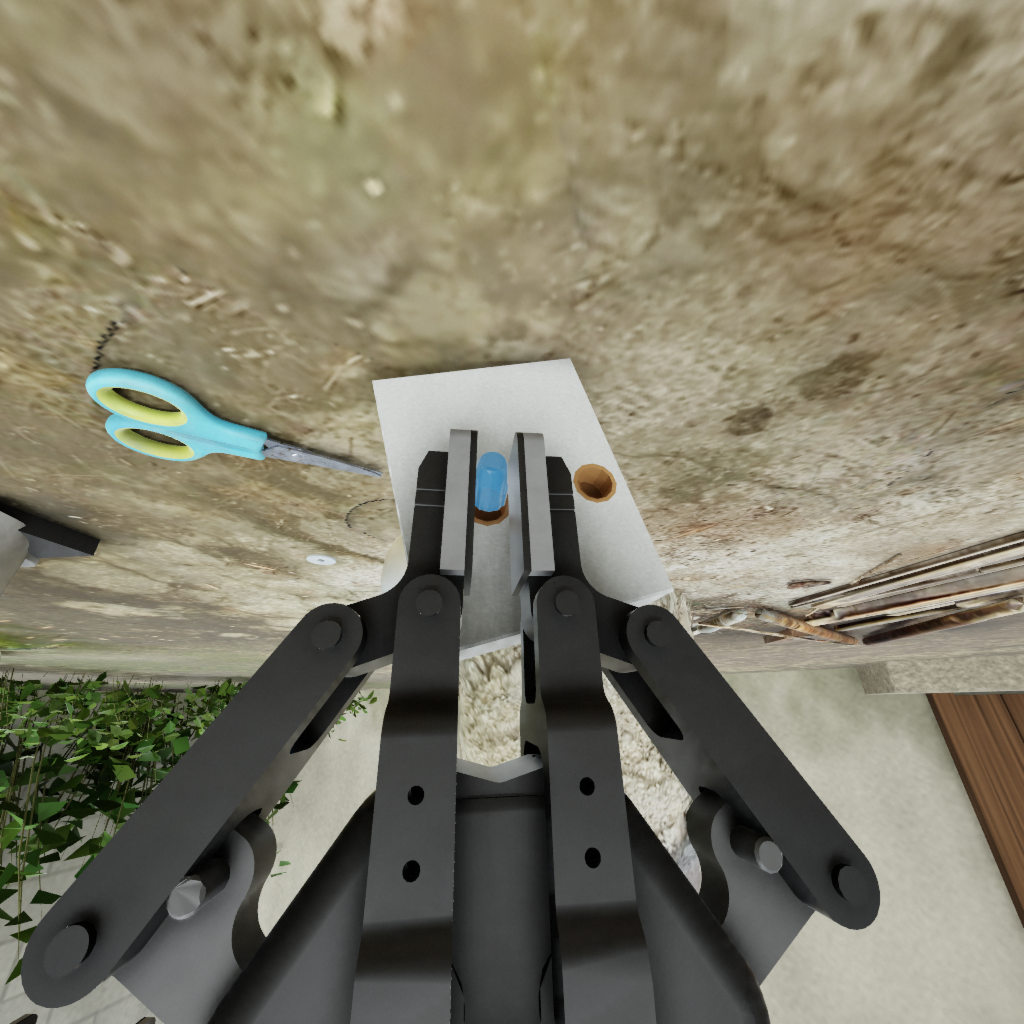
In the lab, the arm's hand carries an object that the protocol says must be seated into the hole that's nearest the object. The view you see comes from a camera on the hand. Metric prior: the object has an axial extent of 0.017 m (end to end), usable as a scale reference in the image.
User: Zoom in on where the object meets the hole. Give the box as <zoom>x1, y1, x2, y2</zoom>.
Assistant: <zoom>440, 430, 540, 530</zoom>
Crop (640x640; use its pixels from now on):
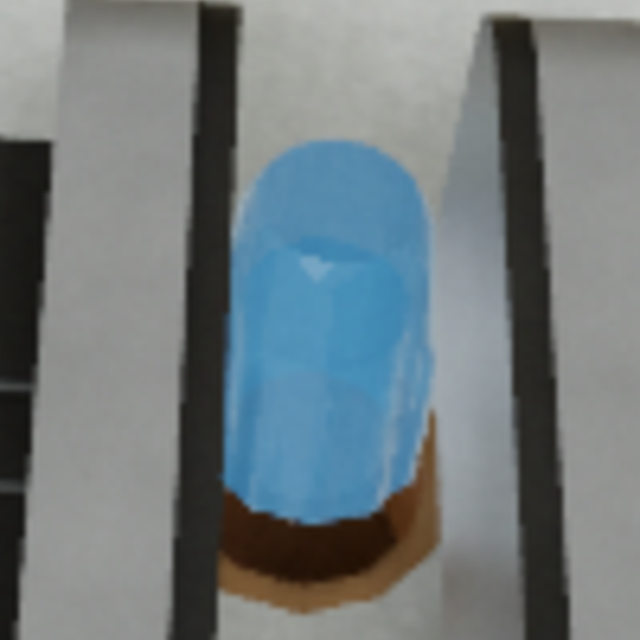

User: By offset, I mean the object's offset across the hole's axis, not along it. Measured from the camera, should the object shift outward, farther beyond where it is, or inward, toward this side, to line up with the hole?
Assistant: Inward

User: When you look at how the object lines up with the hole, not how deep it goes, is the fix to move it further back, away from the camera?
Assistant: No

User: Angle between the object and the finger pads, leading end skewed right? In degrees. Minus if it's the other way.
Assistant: -1

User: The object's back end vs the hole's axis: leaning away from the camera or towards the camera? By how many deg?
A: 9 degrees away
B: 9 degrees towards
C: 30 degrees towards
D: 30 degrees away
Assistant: A

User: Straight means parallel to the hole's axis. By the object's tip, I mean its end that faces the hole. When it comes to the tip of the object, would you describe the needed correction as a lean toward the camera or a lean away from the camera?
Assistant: Away

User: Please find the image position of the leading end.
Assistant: (309, 434)

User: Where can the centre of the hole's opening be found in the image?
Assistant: (302, 472)

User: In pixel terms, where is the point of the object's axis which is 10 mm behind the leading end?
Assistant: (326, 303)

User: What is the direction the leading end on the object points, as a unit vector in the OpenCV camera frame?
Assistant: [-0.12, 0.57, 0.81]

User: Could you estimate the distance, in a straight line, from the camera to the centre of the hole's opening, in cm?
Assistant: 13.0 cm

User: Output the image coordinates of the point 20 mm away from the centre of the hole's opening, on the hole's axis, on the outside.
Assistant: (341, 263)

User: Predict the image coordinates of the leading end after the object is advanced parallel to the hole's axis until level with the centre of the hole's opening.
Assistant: (304, 461)

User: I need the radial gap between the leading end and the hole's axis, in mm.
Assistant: 0.6
